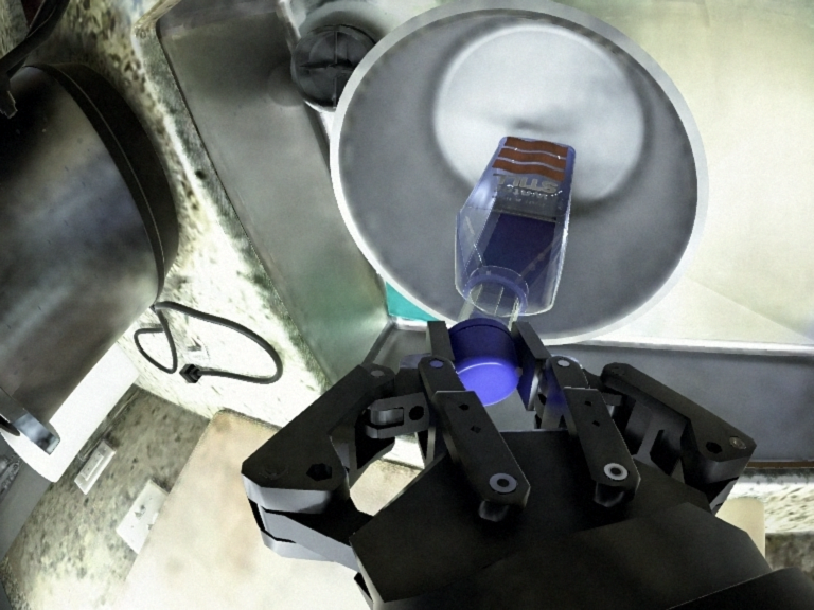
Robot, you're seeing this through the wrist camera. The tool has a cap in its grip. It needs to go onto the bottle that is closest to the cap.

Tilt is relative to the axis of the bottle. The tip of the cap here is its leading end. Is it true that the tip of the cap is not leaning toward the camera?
Yes
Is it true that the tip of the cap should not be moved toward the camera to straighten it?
No
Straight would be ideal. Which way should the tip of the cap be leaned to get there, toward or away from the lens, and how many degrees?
Toward the lens, 9°
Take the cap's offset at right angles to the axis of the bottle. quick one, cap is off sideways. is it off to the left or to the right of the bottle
to the left
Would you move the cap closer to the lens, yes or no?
No
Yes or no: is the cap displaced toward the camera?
Yes
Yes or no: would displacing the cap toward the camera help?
No
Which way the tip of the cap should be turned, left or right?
It should be turned to the right.
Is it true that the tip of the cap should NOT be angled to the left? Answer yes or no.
yes
